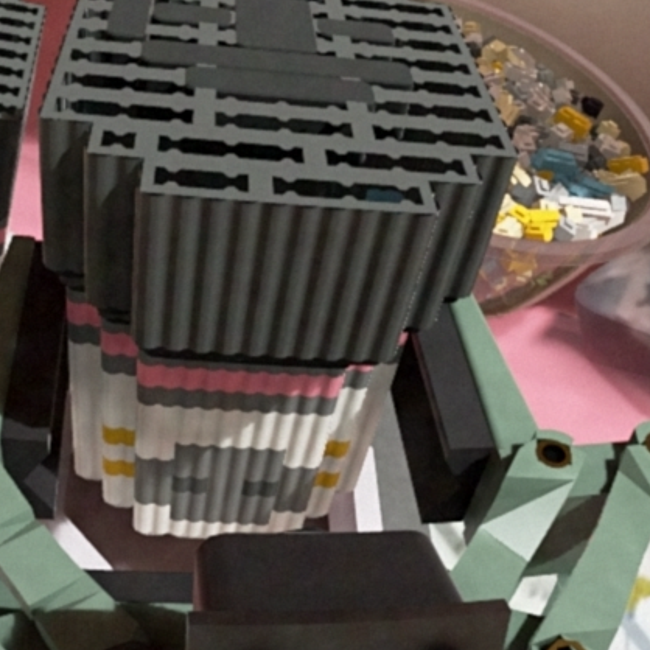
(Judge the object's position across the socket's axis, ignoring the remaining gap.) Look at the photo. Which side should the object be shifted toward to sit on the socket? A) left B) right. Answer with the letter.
B

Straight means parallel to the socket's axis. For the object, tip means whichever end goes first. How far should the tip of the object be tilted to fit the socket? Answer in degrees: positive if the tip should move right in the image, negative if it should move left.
-8.8°

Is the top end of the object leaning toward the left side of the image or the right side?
Left side

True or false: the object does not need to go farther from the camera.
True
